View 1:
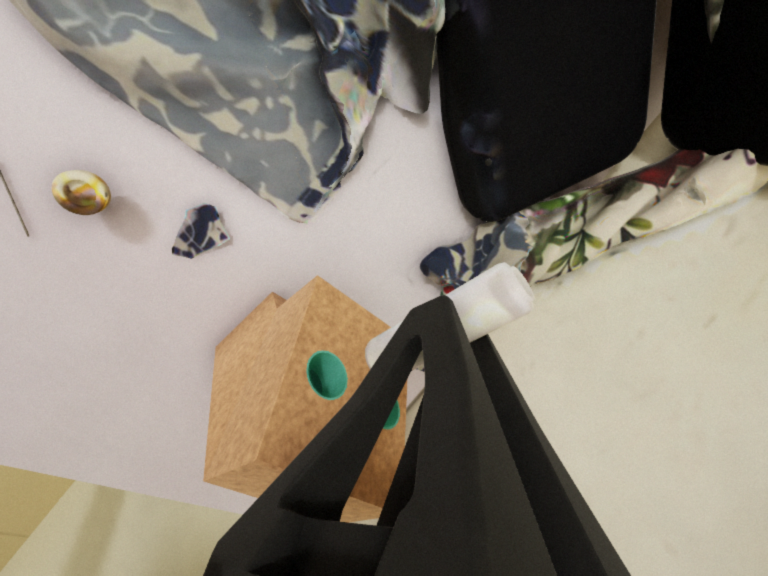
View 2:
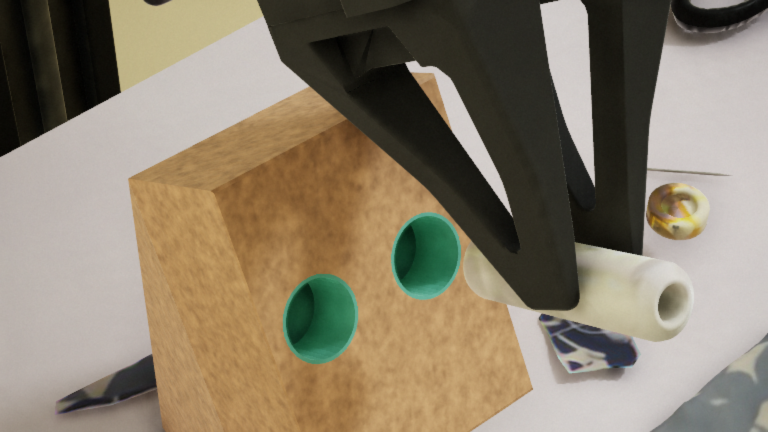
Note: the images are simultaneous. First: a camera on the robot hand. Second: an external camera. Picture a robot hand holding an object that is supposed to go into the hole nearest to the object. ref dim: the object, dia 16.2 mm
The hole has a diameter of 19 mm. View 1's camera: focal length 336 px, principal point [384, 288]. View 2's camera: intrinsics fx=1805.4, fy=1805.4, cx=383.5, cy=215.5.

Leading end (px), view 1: [377, 361]
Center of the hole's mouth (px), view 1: [327, 374]
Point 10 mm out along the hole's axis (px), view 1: [343, 366]
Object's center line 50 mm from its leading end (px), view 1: [497, 296]
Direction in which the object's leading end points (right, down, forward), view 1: [-0.71, 0.49, 0.51]
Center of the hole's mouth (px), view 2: [426, 256]
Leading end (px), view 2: [485, 261]
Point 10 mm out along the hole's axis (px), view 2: [452, 260]
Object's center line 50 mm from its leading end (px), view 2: [643, 297]
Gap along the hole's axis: 26.8 mm
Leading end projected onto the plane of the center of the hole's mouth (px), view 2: [412, 248]
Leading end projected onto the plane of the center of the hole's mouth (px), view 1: [332, 385]
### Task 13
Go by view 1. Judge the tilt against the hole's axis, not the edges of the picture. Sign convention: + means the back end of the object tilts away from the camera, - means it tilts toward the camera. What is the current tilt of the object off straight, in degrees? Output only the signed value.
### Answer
+2
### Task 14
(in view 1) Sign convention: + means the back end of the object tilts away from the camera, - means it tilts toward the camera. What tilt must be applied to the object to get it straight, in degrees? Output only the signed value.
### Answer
-2
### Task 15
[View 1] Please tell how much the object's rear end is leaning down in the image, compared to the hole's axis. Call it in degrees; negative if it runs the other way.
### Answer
-1
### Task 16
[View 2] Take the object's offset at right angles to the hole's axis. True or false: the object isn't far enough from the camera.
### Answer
True
